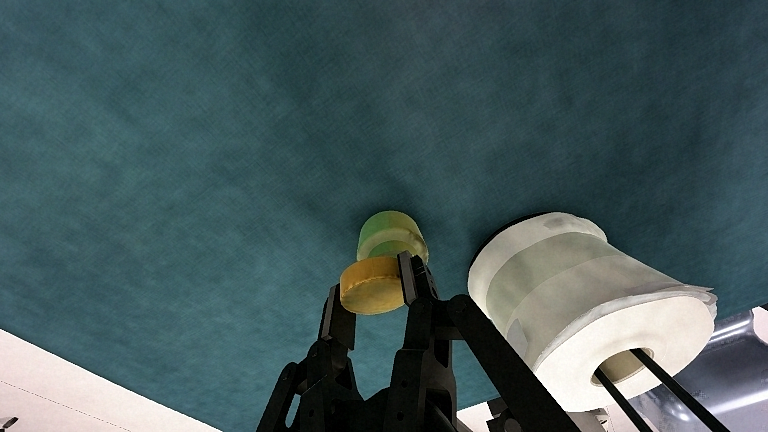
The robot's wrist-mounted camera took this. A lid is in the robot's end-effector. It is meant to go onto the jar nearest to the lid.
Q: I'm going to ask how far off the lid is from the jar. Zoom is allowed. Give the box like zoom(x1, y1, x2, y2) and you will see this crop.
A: zoom(280, 190, 460, 370)
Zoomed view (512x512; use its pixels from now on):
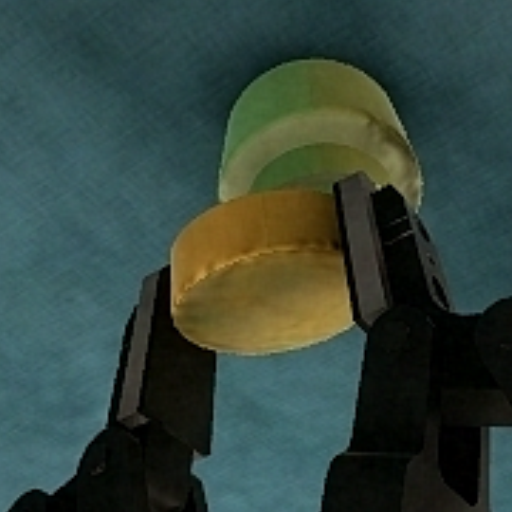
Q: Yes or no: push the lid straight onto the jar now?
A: No. Swing the lid's tail end 6 degrees left and 18 degrees towards the camera, pivoting on its leading end. Move the lid 14 mm right and 8 mm away from the camera. Then push it straight on.
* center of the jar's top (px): (326, 239)
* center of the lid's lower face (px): (271, 249)
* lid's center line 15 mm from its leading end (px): (280, 308)
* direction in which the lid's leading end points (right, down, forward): [-0.16, -0.68, 0.71]
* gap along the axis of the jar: 11 mm
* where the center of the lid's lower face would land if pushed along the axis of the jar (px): (270, 218)
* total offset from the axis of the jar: 16 mm
